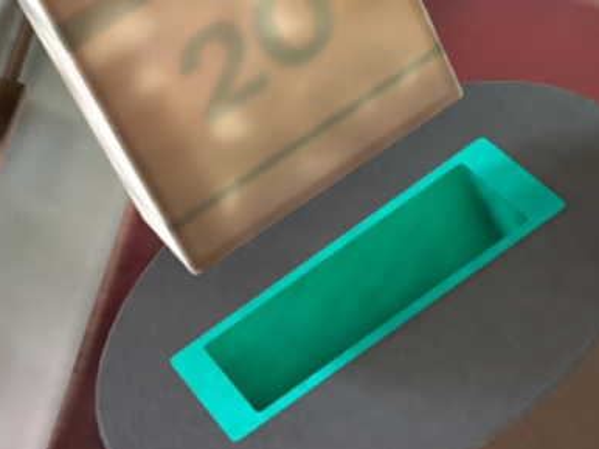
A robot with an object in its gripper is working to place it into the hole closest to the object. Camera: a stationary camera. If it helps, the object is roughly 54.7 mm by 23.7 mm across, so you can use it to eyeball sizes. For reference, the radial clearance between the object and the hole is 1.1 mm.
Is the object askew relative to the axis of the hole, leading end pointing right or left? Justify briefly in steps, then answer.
Leading end at (300, 157)
30 mm back along its center line: (231, 21)
If it were straight, that would be at (221, 23)
The difference has a component of 9.0 px right
At about 6.16 px/mm, that's 9.0 / 6.16 = 1.5 mm
Its back end leans asin(1.5 / 30) = 3° that way, so its leading end points left
So: Left
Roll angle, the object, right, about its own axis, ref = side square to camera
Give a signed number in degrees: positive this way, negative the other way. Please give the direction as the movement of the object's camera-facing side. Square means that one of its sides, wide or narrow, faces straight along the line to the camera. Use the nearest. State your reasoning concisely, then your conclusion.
Across its leading end, its midline runs from (168, 246) to (432, 69)
Square to the camera, that would run from (158, 231) to (444, 82)
So it's rolled about 11° right
So: 11
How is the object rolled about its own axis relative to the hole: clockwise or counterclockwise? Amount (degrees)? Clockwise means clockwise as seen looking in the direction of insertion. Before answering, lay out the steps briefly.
Across its leading end, its midline runs from (168, 246) to (432, 69)
Matched to the hole, that would run from (167, 245) to (433, 70)
So it's rolled about 1° counterclockwise
So: Counterclockwise, 1°
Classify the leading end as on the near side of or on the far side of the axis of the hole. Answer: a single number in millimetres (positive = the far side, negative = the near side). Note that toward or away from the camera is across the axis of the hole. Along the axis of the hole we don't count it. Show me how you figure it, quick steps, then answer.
Leading end at (300, 157), hole at (362, 284)
Gap along the axis ≈ 24.4 mm
Pushed straight in, it lands at (360, 259)
Its miss has a component of 22.9 px to the far side
Scale that way ≈ 3.3 px/mm
Offset = 22.9 / 3.3 = 6.9 mm
So: 6.9
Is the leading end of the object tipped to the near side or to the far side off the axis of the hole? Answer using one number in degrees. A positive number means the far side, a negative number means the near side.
2
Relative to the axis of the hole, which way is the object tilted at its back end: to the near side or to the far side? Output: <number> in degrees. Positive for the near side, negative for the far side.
2
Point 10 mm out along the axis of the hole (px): (338, 243)
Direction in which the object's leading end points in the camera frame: [0.41, 0.68, 0.60]
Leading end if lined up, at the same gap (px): (301, 182)
